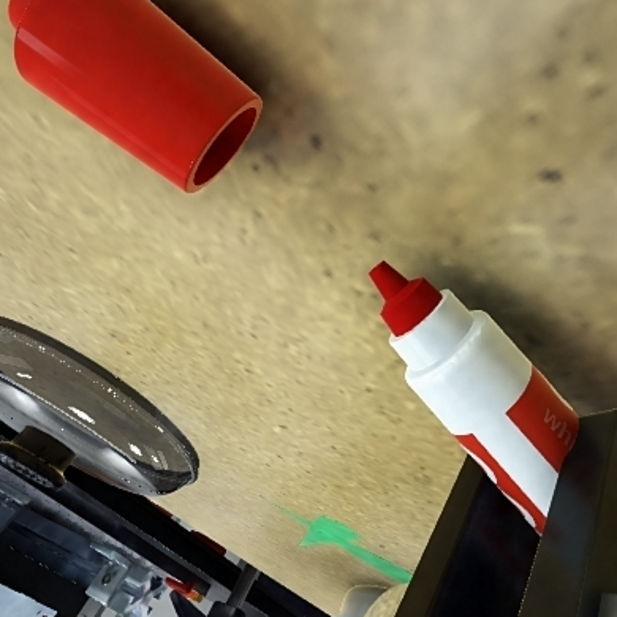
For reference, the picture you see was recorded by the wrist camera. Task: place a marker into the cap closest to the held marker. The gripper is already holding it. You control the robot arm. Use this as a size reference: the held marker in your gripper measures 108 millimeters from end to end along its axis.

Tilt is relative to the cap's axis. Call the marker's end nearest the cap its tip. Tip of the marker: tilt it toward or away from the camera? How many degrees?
Toward, 7°

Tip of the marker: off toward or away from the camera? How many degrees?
Away, 7°

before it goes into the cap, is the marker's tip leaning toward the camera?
no

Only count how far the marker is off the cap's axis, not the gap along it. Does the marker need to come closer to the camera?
Yes.

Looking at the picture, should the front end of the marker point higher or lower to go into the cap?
lower
